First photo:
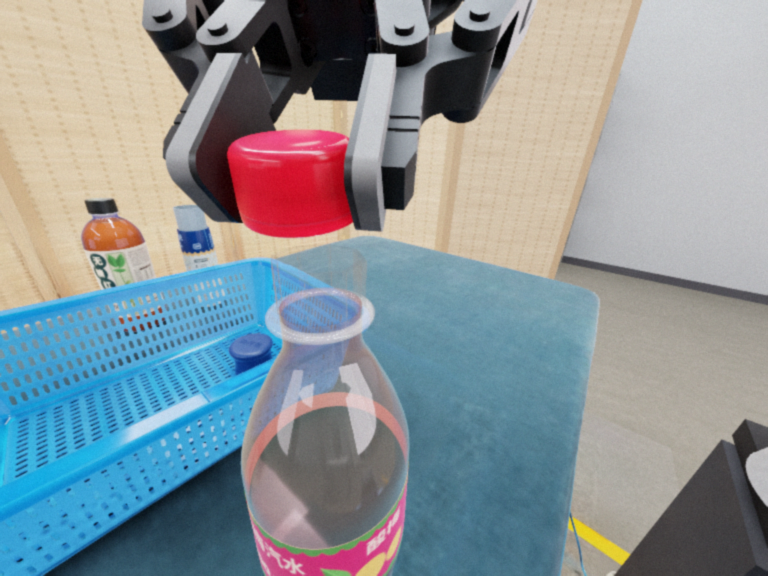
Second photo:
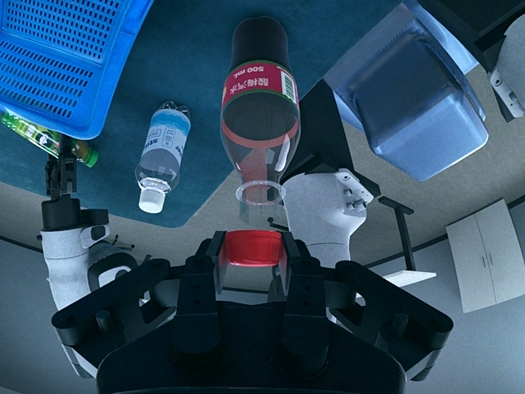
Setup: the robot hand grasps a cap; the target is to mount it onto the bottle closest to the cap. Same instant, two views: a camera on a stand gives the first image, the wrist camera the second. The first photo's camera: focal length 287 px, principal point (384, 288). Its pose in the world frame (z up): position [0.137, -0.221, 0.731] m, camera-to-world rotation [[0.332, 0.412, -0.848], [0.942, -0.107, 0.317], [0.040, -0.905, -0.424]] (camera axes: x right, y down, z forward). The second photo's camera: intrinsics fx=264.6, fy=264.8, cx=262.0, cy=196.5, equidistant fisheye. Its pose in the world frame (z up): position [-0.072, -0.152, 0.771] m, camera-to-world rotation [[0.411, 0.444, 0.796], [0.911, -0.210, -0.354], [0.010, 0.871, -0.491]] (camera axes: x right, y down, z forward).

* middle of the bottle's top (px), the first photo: (318, 257)
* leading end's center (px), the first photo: (304, 211)
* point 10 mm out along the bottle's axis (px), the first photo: (316, 221)
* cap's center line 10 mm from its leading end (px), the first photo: (298, 173)
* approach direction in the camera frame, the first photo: [-0.04, 0.90, 0.42]
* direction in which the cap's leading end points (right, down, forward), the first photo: [-0.01, 0.79, 0.62]
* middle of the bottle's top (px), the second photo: (261, 218)
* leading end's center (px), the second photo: (253, 234)
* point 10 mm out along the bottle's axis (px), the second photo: (261, 234)
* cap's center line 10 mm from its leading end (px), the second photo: (253, 251)
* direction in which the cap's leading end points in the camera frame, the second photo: [0.00, -0.96, 0.28]
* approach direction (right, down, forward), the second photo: [-0.01, -0.87, 0.49]
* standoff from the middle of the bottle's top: 12 mm
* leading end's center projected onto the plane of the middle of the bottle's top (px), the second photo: (253, 215)
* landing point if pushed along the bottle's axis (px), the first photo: (307, 251)
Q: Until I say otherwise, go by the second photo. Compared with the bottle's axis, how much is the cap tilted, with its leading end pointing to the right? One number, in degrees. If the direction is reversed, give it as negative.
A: 1
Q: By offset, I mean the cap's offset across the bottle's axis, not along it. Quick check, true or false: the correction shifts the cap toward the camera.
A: False
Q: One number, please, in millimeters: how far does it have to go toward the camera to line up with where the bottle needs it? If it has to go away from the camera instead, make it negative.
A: -4 mm
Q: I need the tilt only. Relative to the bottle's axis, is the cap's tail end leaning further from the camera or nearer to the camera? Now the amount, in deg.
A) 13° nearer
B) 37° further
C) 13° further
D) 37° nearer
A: C
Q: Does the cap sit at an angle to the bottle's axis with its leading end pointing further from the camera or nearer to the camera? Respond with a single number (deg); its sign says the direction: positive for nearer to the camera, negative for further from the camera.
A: 13
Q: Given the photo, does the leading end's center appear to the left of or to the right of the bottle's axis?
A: left
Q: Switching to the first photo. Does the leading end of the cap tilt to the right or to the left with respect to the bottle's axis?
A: right
